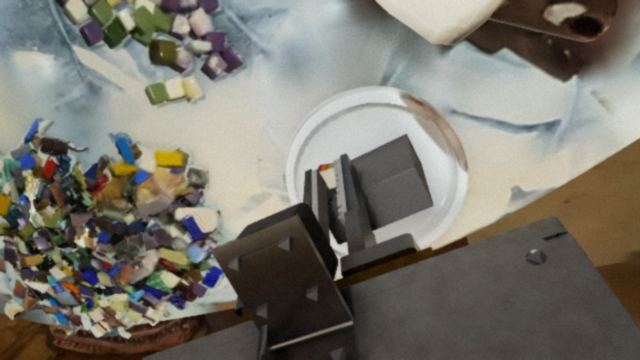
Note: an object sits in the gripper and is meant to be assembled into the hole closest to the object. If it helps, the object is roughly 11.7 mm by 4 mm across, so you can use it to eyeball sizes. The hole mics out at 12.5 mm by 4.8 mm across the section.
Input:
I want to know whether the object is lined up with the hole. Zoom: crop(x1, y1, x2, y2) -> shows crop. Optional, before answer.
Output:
crop(310, 140, 410, 240)
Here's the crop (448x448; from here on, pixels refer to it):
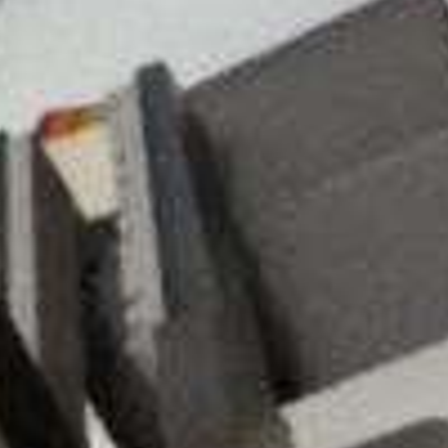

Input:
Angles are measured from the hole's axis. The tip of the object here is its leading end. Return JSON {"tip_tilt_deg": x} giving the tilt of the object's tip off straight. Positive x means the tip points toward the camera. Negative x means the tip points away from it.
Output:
{"tip_tilt_deg": -16.9}

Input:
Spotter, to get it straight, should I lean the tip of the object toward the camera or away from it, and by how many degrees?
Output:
Toward the camera, 16.9°

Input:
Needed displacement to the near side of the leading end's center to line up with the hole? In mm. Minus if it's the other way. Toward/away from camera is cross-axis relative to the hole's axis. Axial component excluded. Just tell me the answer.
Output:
2.3

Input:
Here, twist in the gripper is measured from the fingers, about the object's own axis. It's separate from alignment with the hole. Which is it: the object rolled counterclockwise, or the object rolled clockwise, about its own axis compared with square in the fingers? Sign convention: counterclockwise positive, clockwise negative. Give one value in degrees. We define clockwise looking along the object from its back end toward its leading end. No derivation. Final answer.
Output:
-23.3

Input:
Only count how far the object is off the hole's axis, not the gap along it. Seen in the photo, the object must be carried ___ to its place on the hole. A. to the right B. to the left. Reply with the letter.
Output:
B

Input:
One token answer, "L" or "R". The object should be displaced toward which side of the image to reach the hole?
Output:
L

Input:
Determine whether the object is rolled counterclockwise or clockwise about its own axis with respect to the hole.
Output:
Clockwise
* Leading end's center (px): (131, 205)
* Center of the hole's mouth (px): (127, 251)
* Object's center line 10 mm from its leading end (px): (95, 143)
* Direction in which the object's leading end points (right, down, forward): [0.44, 0.73, 0.52]
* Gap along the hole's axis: 4.0 mm
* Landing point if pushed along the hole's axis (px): (147, 233)
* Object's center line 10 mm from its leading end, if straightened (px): (91, 134)
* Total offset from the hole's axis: 3.8 mm
